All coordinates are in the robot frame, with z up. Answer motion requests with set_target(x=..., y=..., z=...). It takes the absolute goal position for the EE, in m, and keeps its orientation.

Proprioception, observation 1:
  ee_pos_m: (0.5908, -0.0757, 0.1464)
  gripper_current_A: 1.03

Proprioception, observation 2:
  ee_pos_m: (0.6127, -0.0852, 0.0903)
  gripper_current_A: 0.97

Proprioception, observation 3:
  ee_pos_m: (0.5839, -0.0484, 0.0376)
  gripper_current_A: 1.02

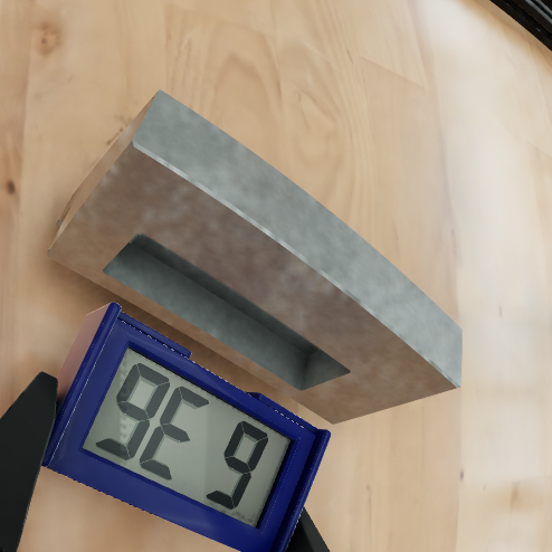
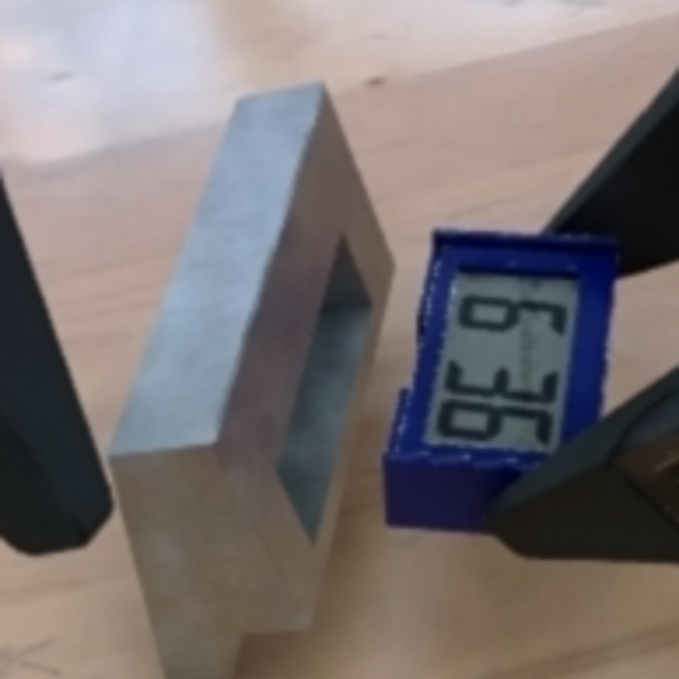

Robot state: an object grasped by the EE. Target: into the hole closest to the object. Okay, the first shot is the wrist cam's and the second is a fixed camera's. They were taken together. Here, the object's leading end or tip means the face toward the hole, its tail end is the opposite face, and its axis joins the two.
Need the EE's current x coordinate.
0.5839
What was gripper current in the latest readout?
1.02 A
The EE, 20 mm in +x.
set_target(x=0.6039, y=-0.0484, z=0.0376)
